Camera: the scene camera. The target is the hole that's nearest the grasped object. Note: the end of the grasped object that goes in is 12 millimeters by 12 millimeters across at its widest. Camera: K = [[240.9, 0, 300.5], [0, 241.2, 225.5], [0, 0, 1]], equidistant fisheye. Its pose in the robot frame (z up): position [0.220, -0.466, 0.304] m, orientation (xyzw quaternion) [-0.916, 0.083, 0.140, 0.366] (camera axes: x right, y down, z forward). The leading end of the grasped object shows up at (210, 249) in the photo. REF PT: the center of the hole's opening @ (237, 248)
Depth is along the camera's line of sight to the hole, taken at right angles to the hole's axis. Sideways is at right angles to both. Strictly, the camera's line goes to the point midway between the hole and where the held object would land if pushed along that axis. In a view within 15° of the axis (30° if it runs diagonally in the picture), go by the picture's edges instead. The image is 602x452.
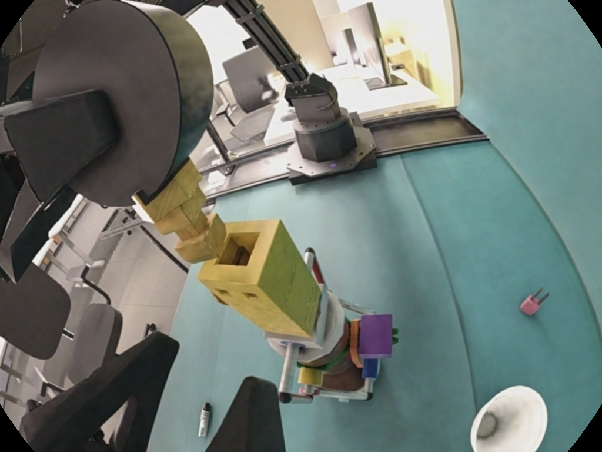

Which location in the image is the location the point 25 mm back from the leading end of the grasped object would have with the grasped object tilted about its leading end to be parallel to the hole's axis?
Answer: (158, 189)
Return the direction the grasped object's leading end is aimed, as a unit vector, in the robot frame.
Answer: [0.03, -0.13, -0.99]
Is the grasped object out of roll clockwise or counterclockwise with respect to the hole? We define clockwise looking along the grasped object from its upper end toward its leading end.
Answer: counterclockwise
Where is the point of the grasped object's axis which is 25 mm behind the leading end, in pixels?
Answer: (161, 184)
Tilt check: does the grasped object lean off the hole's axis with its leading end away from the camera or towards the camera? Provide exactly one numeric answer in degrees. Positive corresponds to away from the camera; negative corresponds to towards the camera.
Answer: -6.8
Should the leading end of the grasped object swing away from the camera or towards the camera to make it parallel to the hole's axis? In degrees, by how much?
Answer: 6.8° away
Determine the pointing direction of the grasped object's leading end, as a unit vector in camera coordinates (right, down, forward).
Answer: [0.35, 0.72, 0.59]
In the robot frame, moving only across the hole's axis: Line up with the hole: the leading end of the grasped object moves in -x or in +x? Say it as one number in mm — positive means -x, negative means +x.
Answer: -4
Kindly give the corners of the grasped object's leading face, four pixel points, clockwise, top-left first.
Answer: (202, 241), (228, 233), (220, 258), (192, 266)
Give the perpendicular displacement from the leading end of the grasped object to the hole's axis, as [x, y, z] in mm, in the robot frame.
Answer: [3.5, 6.2, 0.0]
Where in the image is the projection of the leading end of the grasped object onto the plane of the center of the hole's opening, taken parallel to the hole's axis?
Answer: (225, 265)
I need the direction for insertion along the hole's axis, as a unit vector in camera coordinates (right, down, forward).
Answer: [0.32, 0.65, 0.69]
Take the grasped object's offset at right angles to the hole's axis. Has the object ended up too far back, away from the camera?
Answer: No
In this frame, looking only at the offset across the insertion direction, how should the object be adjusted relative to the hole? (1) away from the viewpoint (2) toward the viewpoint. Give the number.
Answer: 1
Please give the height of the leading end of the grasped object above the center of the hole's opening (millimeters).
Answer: 9
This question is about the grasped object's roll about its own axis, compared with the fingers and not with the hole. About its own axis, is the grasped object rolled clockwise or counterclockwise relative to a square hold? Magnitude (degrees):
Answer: 8.3° counterclockwise
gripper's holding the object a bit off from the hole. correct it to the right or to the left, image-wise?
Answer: to the right
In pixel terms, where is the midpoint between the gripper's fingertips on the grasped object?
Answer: (135, 83)
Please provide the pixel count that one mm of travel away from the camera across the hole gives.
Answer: 1.9
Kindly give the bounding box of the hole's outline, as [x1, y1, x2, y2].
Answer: [215, 233, 259, 265]
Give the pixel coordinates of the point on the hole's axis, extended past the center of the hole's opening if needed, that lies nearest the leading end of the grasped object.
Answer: (223, 231)
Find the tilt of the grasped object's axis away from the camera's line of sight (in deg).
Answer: 60.8
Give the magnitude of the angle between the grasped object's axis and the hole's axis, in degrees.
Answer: 7.5
